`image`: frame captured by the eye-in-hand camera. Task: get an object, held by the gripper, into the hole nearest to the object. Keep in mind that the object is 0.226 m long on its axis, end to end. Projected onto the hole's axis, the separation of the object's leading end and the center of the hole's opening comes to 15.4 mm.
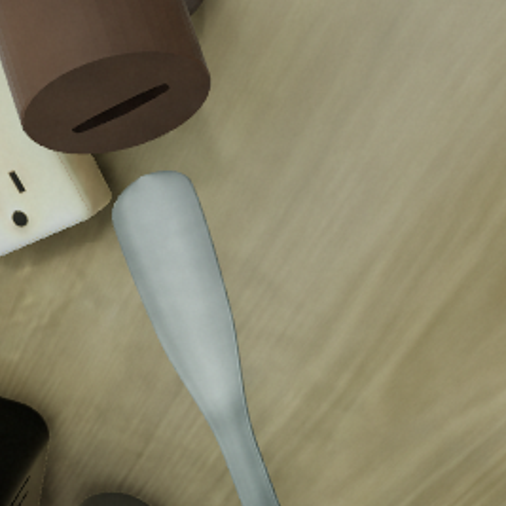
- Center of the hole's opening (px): [120, 109]
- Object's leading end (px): [143, 176]
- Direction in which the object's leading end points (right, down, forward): [-0.34, -0.94, 0.08]
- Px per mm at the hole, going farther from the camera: 2.1
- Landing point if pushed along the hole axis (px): [123, 117]
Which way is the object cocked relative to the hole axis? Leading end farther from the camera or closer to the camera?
Farther
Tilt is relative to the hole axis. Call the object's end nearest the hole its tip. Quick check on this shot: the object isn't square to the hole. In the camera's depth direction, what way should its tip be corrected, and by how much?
Toward the camera, 2°
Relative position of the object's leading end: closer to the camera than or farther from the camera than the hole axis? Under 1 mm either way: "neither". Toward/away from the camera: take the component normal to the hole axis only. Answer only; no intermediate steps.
Farther
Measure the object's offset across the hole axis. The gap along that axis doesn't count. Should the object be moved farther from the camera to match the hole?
No
